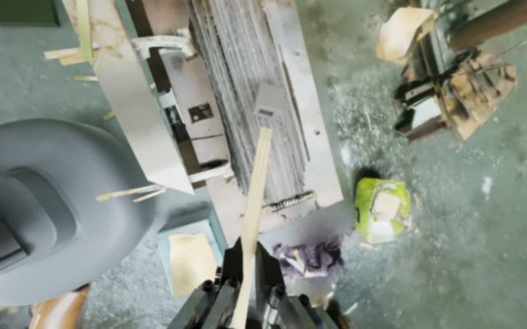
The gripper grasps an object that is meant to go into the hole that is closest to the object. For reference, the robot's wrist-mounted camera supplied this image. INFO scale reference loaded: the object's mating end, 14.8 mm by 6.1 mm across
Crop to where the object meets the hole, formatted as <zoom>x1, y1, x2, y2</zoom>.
<zoom>230, 100, 330, 200</zoom>
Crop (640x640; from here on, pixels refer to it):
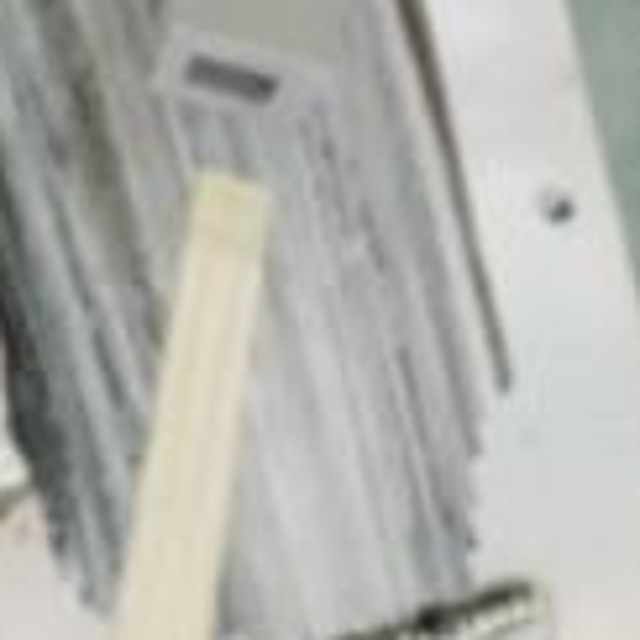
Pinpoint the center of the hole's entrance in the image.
(230, 80)
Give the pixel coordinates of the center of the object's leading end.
(231, 186)
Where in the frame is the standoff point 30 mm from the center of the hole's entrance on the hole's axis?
(207, 212)
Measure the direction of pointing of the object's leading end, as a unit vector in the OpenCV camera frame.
[0.13, -0.85, 0.51]
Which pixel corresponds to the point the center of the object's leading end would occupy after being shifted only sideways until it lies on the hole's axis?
(210, 196)
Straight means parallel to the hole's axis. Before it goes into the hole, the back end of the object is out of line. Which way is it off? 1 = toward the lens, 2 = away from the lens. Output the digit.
1
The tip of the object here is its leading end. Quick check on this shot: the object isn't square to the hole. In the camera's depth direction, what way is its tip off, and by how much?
Away from the camera, 12°
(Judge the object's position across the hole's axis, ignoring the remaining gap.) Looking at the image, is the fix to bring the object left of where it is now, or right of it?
The fix is to bring it left.
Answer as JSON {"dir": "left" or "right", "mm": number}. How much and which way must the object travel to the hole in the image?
{"dir": "left", "mm": 4}
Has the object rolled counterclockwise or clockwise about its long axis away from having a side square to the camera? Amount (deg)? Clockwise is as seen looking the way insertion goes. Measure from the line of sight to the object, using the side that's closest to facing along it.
Hard to tell from this view: probably between 21° clockwise and 8° counterclockwise. A closer look or another angle would help.
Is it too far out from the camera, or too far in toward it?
Too far in toward the camera, 5 mm.
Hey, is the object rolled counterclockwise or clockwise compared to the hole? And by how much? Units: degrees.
Unclear from this view: somewhere between 23° clockwise and 7° counterclockwise. A closer look or another angle would help.
